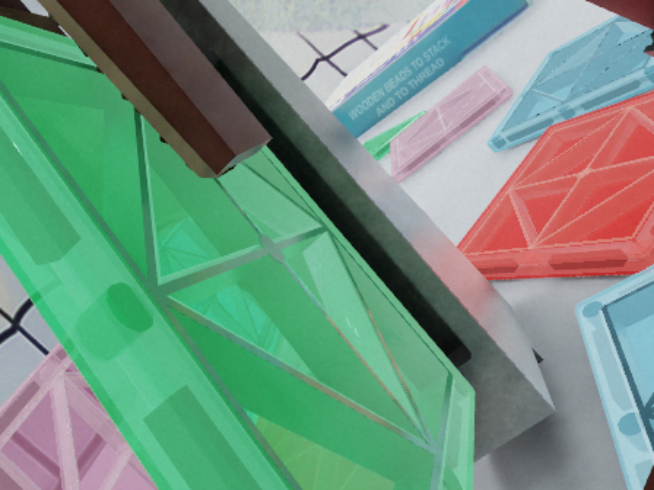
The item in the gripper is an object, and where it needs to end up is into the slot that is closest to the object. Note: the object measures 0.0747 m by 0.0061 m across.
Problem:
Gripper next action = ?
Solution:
Swing the object's tail end 3 degrees right and 3 degrees down in the image, pivoting on its leading end. Move the object 1.6 mm left and 5.0 mm up in the image. Then slide it straight in.

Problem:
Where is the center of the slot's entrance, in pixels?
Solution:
(318, 206)

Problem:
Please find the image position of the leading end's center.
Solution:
(323, 235)

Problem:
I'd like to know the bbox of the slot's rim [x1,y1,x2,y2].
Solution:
[180, 45, 474, 382]

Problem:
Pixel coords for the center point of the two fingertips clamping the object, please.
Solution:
(204, 185)

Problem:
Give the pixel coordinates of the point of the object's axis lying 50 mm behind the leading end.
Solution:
(217, 279)

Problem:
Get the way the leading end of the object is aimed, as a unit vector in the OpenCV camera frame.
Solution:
[0.37, 0.00, 0.93]

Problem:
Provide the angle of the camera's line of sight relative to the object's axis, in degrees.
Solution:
15 degrees

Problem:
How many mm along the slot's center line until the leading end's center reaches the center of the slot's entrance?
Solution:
Hard to tell when looking along the axis: probably 0 to 8 mm. A side view would help.

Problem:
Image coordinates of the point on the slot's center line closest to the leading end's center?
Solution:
(314, 208)

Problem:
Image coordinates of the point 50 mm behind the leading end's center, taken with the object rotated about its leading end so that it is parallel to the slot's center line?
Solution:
(236, 306)

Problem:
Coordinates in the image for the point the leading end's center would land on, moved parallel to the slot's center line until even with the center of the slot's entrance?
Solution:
(326, 232)
